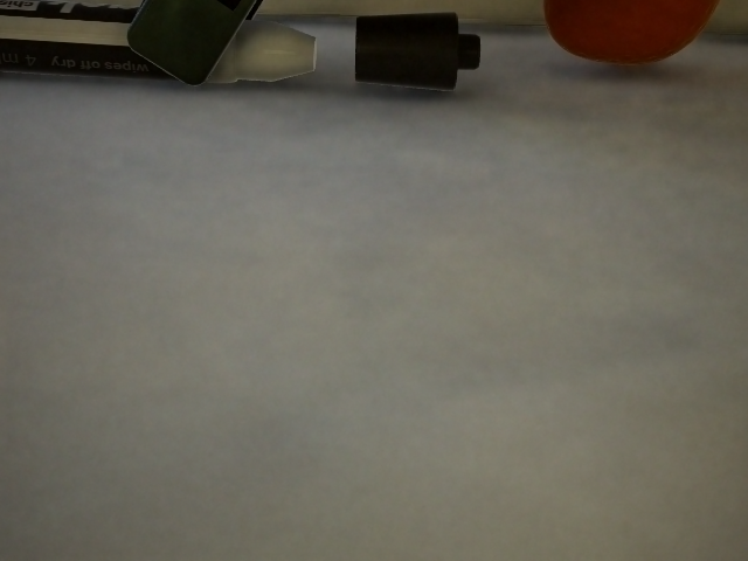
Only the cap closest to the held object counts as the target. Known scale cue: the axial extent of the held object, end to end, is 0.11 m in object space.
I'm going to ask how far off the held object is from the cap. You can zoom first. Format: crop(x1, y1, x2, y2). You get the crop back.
crop(170, 0, 370, 200)
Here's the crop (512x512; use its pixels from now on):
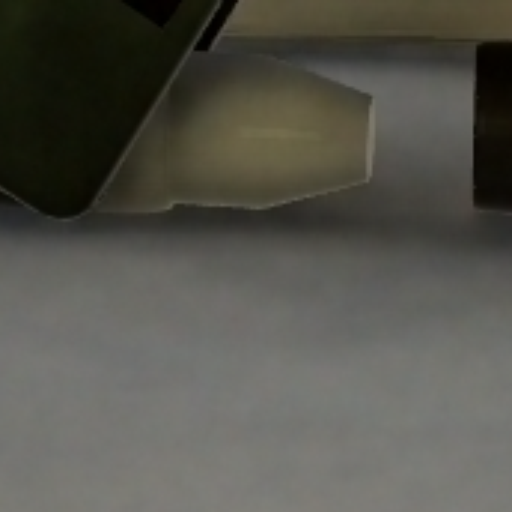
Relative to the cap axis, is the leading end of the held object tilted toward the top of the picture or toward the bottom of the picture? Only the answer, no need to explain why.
Down
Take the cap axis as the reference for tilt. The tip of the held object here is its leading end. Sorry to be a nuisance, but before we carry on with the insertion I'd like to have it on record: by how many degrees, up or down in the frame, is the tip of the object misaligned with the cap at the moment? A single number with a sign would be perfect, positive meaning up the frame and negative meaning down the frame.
-2.2°
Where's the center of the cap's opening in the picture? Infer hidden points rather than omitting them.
[474, 126]
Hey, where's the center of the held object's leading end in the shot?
[371, 138]
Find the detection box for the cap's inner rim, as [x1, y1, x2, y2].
[472, 46, 477, 206]
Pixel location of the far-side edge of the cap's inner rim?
[473, 126]
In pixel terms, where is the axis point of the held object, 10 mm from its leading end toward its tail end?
[266, 132]
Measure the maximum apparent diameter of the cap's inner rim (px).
160
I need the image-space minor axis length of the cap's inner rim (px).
3
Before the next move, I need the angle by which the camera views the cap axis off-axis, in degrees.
89.0
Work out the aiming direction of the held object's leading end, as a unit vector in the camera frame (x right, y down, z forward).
[1.00, 0.07, -0.04]
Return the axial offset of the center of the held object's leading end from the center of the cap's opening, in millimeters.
9.7
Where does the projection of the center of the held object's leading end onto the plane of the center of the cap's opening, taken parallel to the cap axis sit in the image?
[473, 141]
